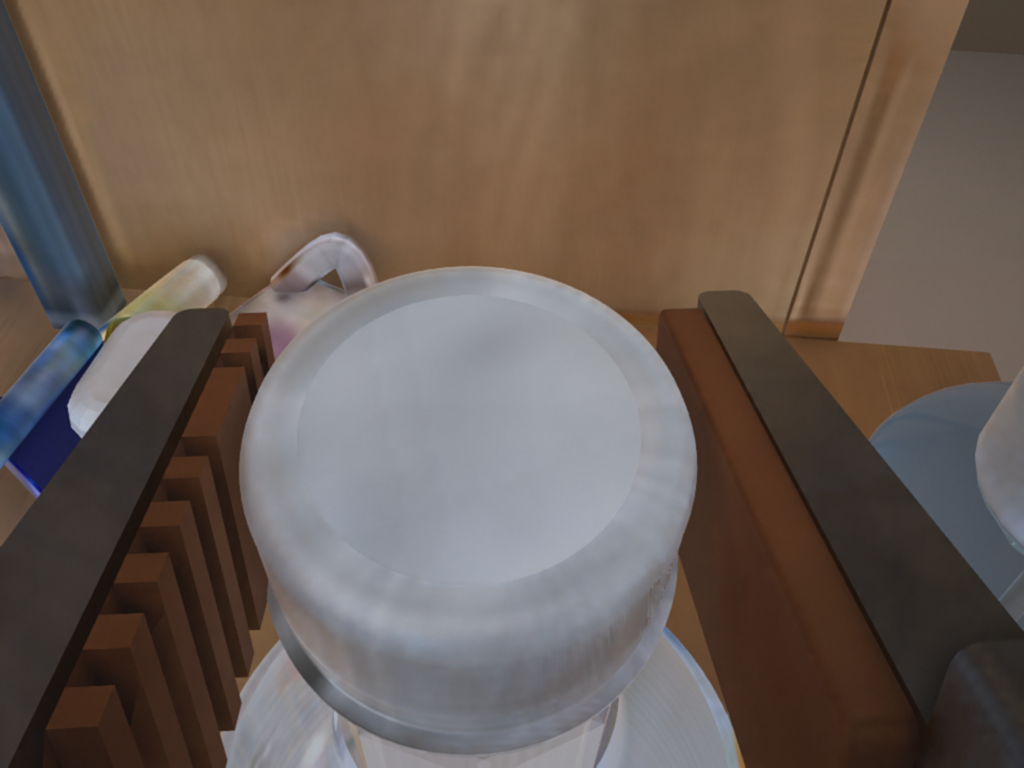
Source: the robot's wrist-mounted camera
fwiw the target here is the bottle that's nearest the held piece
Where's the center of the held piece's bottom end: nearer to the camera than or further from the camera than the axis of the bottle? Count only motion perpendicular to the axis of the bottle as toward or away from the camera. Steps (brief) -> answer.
Leading end at (472,546), bottle at (478,618)
Gap along the axis ≈ 5.9 mm
Pushed straight on, it lands at (473,586)
Its miss has a component of 31.5 px further from the camera
Scale that way ≈ 11.34 px/mm
Offset = 31.5 / 11.34 = 2.8 mm
So: Further

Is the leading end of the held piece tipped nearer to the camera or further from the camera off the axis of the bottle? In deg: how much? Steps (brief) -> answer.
Leading end at (472,546)
10 mm back along its center line: (471,481)
If it were straight, that would be at (471,465)
The difference has a component of 15.0 px nearer to the camera
At about 11.99 px/mm, that's 15.0 / 11.99 = 1.3 mm
Its tail end leans asin(1.3 / 10) = 7° that way, so its leading end points further from the camera
So: Further, 7°

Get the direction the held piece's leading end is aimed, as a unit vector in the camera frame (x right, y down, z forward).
[-0.03, 0.58, 0.81]

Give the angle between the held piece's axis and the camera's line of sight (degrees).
25°

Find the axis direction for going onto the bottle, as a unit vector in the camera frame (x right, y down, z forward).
[-0.03, 0.68, 0.73]
